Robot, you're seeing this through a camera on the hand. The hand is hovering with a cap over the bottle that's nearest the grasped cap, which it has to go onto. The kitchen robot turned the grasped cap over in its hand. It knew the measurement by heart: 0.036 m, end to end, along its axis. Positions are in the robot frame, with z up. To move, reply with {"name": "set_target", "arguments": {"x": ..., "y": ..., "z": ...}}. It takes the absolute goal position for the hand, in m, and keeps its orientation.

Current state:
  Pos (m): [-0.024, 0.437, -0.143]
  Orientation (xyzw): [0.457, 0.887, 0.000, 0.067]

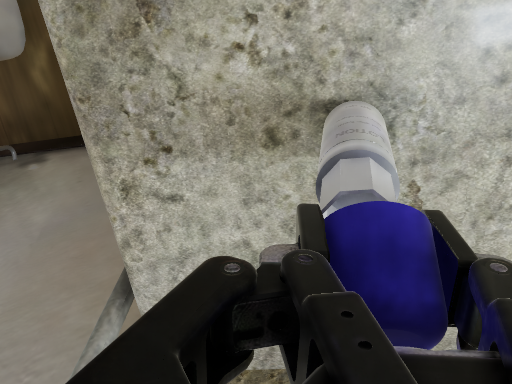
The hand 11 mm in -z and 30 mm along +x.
{"name": "set_target", "arguments": {"x": 0.006, "y": 0.437, "z": -0.154}}

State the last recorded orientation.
[0.457, 0.887, 0.000, 0.067]

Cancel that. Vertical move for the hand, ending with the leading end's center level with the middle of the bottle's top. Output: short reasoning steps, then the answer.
Now at [-0.024, 0.437, -0.143]
Move by [0.000, 0.000, -0.021]
x: -0.024 + 0.000 = -0.024
y: 0.437 + 0.000 = 0.437
z: -0.143 - 0.021 = -0.164
=> {"name": "set_target", "arguments": {"x": -0.024, "y": 0.437, "z": -0.164}}
